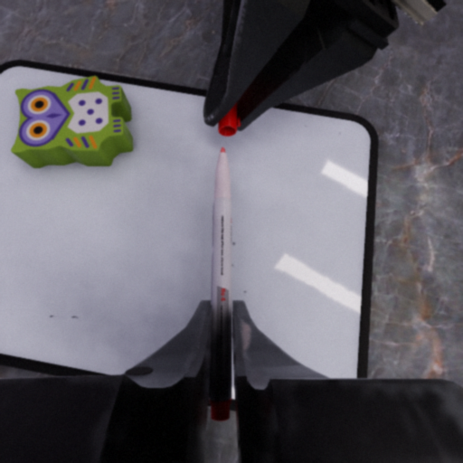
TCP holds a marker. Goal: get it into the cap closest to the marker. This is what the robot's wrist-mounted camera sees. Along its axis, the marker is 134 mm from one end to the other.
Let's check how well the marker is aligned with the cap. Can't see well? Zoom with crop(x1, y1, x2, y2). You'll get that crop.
crop(170, 110, 270, 210)
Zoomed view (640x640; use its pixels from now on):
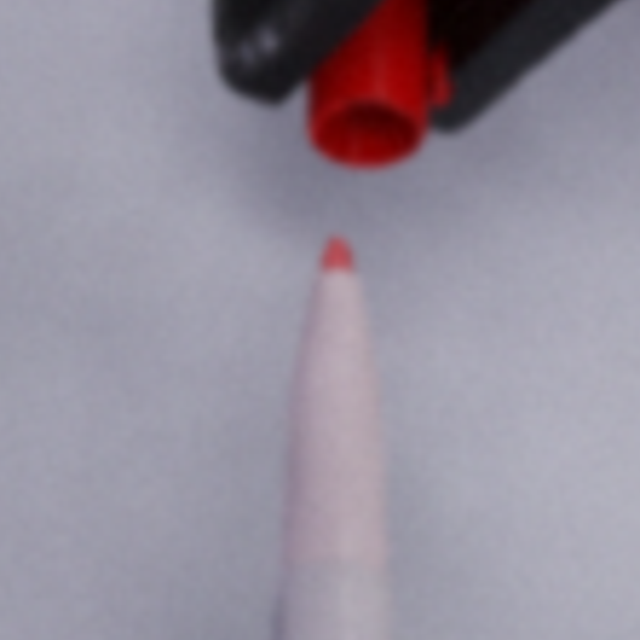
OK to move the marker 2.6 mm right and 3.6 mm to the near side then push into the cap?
Not yet. Tilt the marker's back end 2° to the far side, pivoting on its leading end. Then make that move, and push it straight in.
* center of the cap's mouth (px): (367, 134)
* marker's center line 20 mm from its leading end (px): (335, 446)
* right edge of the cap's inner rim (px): (417, 134)
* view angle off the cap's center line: 56°
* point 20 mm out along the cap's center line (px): (368, 343)
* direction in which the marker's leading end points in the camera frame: [0.00, -0.96, 0.29]
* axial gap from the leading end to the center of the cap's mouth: 8.2 mm
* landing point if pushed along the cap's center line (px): (337, 157)
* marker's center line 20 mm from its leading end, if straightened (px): (337, 450)
